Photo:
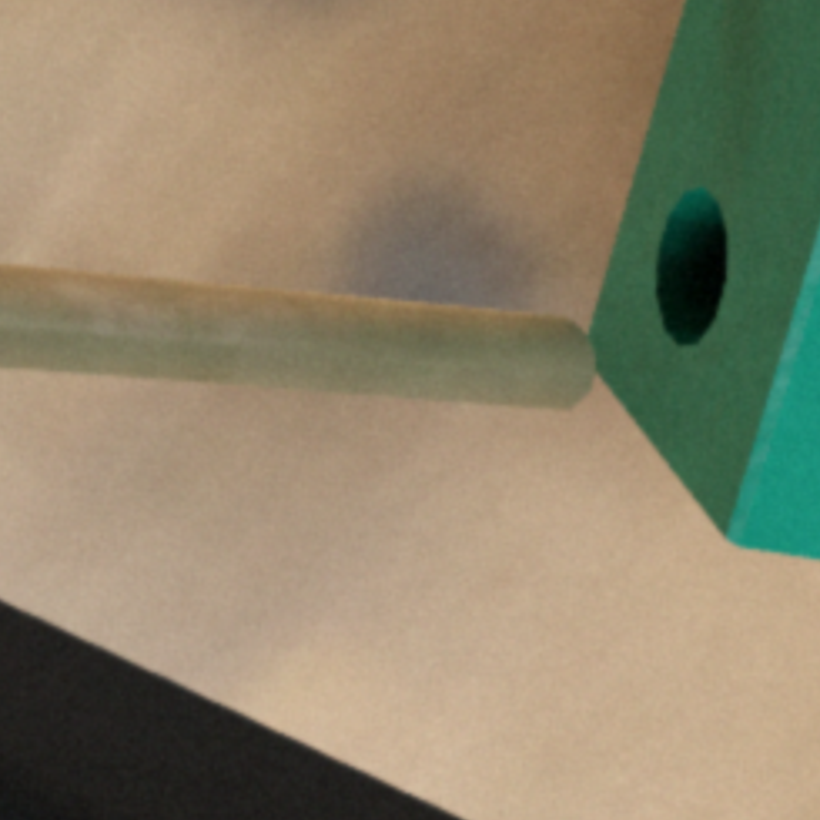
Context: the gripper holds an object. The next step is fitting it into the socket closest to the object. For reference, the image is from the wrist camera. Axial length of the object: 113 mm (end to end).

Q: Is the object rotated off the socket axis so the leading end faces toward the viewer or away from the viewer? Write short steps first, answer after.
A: If it were straight, the object would be seen about 66° from end-on
It's seen about 49° from end-on
Its tail end leans 66 - 49 = 17° toward the viewer, so its leading end points away from the viewer
Answer: away
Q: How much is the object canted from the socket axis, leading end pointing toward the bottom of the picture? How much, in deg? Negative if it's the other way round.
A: -3
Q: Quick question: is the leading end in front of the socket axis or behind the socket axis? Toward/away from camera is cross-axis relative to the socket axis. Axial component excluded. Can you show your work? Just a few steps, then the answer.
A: Leading end at [571, 364], socket at [691, 266]
Gap along the axis ≈ 6.3 mm
Pushed straight in, it lands at [701, 386]
Its miss has a component of 25.5 px toward the viewer
Scale that way ≈ 10.1 px/mm
Offset = 25.5 / 10.1 = 2.5 mm
Answer: in front
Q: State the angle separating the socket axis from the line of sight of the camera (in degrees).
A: 64
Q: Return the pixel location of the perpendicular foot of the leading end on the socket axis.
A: [563, 243]
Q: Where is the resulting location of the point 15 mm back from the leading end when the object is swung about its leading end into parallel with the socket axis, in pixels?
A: [249, 307]
